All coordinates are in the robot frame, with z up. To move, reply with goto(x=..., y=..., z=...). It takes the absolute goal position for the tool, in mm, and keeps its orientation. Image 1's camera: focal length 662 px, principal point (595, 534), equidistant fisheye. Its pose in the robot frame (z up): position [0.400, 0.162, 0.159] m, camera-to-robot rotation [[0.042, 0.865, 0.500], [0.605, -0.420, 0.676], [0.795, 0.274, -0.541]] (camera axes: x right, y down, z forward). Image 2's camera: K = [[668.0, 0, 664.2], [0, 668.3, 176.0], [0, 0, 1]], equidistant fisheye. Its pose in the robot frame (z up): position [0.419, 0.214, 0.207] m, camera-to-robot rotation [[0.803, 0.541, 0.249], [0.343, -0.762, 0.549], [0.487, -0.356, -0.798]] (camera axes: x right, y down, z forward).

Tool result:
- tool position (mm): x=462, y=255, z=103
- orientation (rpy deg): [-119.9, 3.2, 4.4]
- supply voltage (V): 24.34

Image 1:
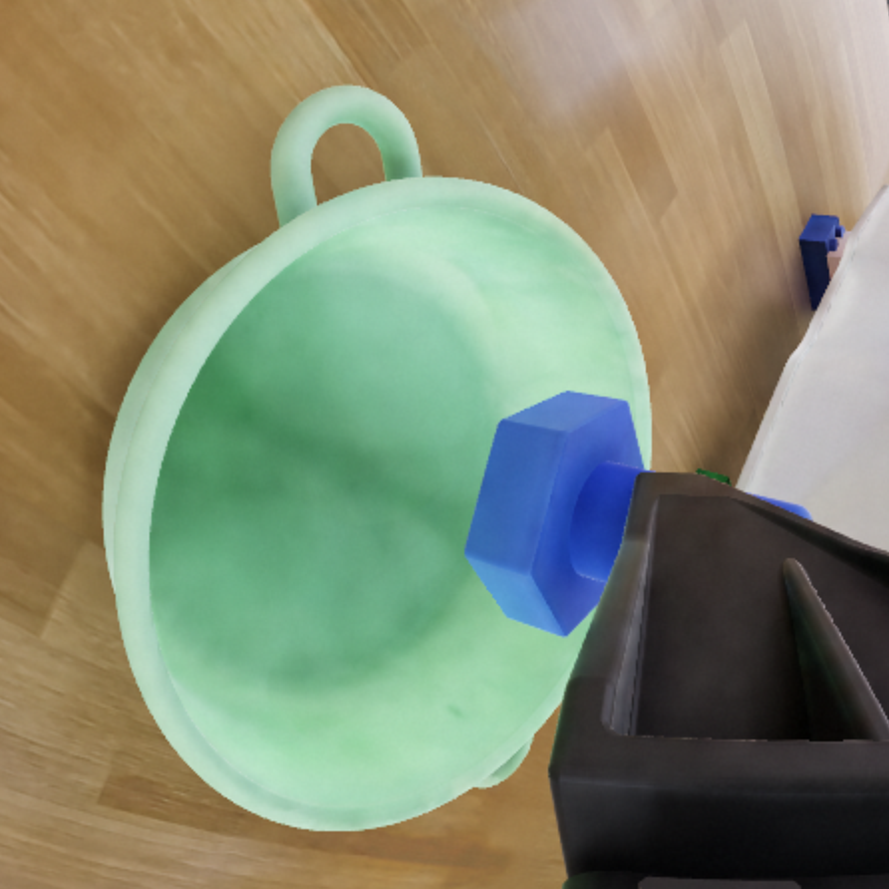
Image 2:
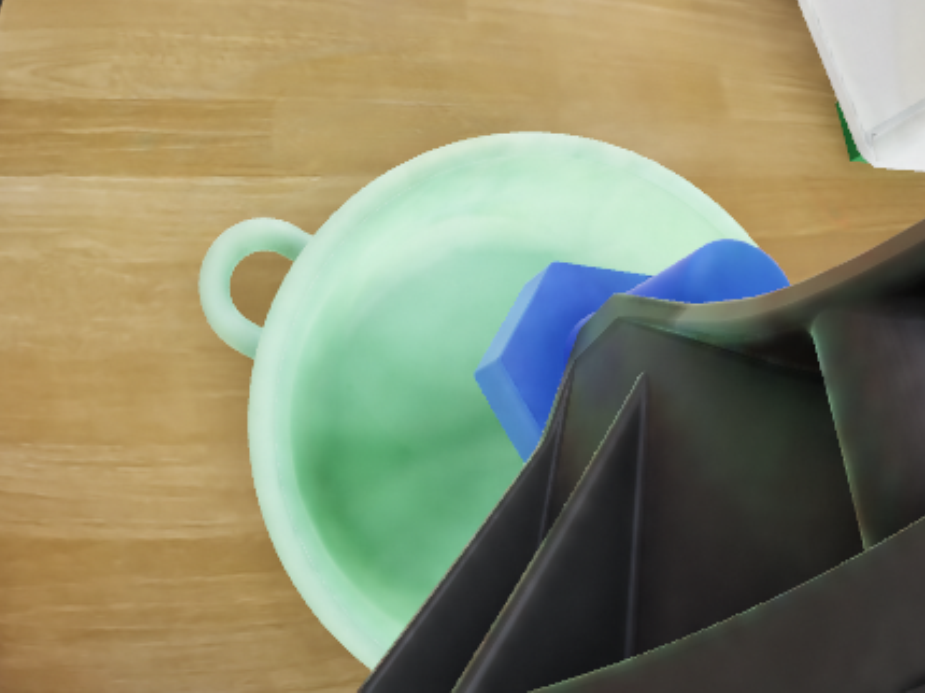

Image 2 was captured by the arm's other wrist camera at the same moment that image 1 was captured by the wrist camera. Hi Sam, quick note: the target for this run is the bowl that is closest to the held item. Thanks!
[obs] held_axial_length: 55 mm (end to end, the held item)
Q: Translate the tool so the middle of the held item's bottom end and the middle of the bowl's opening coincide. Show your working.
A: Now at x=462, y=255, z=103
Move by x=11, y=-6, z=-18
x: 462 + 11 = 473
y: 255 - 6 = 249
z: 103 - 18 = 85
=> goto(x=473, y=249, z=85)
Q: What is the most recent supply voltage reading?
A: 24.34 V
